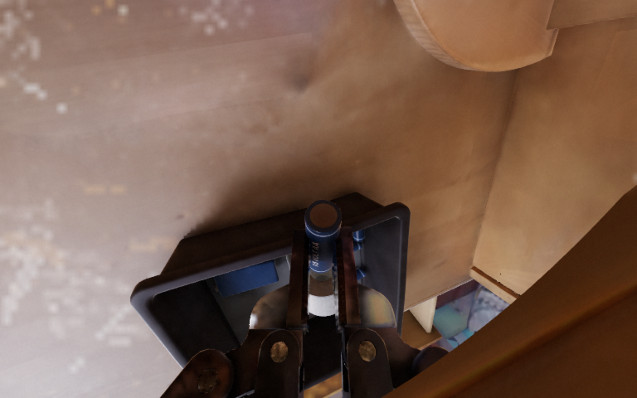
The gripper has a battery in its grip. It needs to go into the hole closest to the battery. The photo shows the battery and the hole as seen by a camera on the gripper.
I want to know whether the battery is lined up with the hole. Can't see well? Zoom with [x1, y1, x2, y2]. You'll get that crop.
[240, 160, 390, 310]
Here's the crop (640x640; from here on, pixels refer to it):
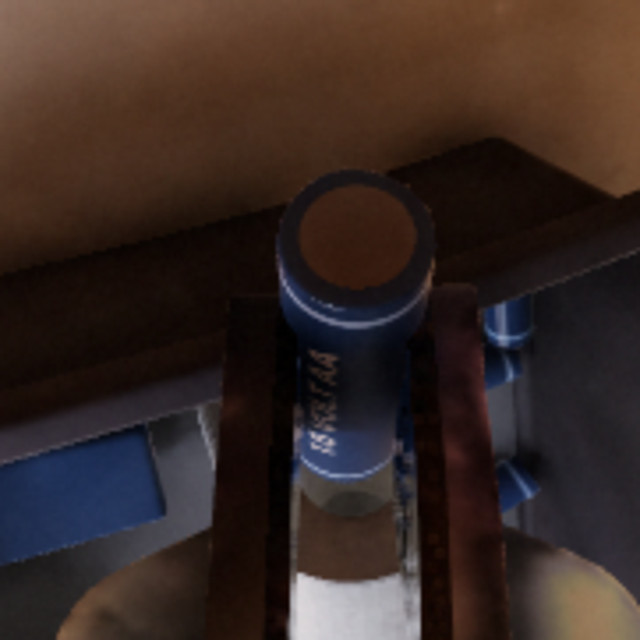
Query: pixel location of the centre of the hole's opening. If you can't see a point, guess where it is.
(350, 462)
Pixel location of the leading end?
(343, 429)
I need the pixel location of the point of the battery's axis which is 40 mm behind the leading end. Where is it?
(349, 273)
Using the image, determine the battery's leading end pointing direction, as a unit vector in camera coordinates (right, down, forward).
[-0.01, 0.59, 0.81]
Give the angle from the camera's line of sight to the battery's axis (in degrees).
21 deg
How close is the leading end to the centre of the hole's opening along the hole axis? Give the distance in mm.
13.4 mm
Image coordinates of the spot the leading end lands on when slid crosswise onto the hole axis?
(345, 409)
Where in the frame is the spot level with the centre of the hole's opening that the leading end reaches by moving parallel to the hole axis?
(348, 481)
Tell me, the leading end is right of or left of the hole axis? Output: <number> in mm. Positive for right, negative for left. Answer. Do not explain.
-0.5
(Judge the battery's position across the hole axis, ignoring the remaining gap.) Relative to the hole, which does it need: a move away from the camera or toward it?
away
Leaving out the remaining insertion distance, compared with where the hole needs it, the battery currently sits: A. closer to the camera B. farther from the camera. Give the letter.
A
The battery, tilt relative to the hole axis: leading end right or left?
left
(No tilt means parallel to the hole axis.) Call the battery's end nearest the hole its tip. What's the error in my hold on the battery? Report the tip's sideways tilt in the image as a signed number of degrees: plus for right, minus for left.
-3°
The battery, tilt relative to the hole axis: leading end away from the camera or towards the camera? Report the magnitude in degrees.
away, 11 deg
